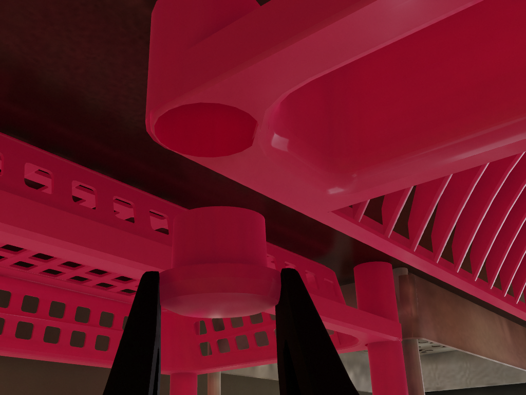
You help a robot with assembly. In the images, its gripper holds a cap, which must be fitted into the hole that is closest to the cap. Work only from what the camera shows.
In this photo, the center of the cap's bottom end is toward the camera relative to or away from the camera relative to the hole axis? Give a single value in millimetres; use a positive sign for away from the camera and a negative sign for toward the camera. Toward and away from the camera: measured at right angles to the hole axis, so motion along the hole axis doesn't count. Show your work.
Leading end at (219, 221), hole at (207, 131)
Gap along the axis ≈ 15.1 mm
Pushed straight in, it lands at (219, 165)
Its miss has a component of 33.6 px away from the camera
Scale that way ≈ 2.02 px/mm
Offset = 33.6 / 2.02 = 16.6 mm
=> 16.6

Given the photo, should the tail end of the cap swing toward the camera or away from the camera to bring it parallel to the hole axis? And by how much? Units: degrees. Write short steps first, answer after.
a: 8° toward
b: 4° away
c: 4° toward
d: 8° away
Leading end at (219, 221)
20 mm back along its center line: (219, 304)
If it were straight, that would be at (219, 303)
The difference has a component of 1.4 px away from the camera
At about 1.07 px/mm, that's 1.4 / 1.07 = 1.3 mm
Its tail end leans asin(1.3 / 20) = 4° that way, so its leading end points toward the camera
=> c

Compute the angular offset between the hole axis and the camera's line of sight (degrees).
60°

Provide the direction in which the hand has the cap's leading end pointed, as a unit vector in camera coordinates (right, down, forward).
[-0.03, -0.94, 0.35]

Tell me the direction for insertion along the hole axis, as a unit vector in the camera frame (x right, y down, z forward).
[-0.03, -0.91, 0.41]

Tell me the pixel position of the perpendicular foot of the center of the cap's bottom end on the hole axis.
(207, 192)
